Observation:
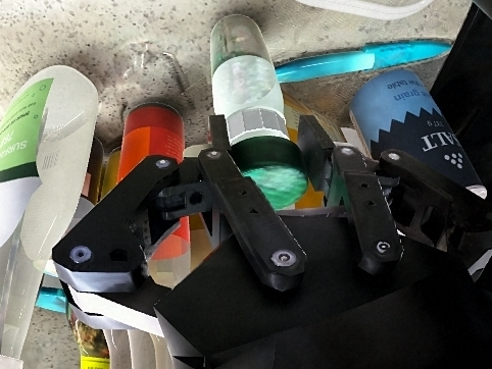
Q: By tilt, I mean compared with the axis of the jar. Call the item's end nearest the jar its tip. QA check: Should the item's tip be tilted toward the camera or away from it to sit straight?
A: The tip should be tilted 3° toward the camera.

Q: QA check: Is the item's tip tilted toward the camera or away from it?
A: The tip is tilted 3° away from the camera.

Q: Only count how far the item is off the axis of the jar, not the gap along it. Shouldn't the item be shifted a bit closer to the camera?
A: No

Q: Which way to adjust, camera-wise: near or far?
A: Far.
